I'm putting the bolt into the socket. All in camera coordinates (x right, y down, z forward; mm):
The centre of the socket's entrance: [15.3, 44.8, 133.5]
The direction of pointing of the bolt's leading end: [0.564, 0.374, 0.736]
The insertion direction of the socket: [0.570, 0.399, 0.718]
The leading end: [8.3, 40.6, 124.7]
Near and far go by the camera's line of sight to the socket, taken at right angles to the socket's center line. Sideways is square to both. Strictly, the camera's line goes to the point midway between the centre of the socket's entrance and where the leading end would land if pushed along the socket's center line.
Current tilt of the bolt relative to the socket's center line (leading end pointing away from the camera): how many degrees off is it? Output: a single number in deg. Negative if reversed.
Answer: 1
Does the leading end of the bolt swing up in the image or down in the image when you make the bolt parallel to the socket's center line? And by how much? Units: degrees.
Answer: 1° down
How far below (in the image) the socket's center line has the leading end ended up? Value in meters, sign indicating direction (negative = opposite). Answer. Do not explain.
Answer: 0.0006
